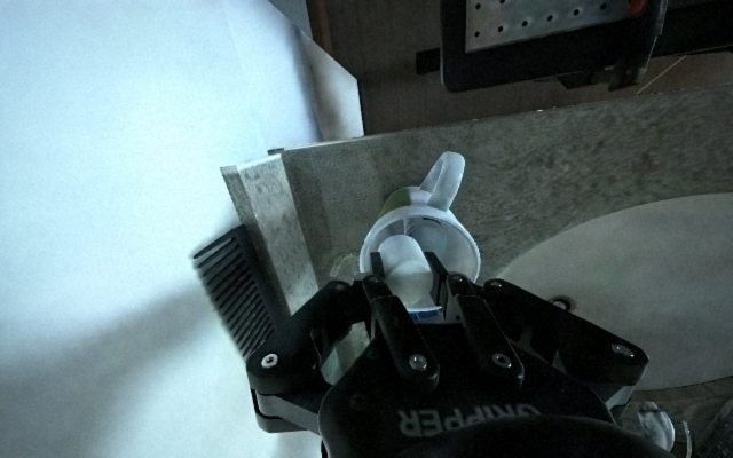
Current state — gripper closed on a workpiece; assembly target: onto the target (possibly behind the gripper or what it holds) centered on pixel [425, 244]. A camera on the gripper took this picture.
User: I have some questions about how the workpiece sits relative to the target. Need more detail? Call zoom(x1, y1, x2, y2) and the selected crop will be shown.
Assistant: zoom(310, 180, 470, 340)
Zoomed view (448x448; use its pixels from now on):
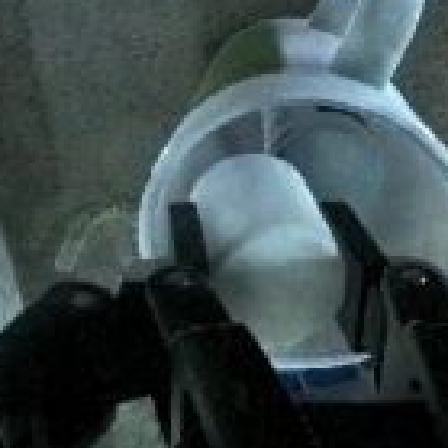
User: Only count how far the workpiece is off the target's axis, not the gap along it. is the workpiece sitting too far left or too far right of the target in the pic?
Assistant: too far left
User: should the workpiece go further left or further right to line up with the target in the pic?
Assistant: further right
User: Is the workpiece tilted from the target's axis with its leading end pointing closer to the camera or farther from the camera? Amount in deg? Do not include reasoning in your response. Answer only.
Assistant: 2° farther
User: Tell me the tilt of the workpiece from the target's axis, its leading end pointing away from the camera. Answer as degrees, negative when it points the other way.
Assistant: 2
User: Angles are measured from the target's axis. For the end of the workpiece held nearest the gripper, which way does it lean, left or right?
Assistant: right
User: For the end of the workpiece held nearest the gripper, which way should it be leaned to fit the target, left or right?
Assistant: left
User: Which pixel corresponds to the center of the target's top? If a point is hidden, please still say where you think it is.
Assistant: (323, 180)
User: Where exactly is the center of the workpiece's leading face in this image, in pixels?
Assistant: (248, 208)
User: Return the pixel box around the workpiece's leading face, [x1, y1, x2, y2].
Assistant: [187, 153, 309, 259]
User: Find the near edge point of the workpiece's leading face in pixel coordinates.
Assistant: (241, 153)
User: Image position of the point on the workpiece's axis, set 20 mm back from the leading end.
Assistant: (260, 245)
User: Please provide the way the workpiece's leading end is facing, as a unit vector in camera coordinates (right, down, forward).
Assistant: [-0.02, -0.37, 0.93]
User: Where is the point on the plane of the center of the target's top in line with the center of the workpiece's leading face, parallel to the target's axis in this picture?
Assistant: (248, 180)
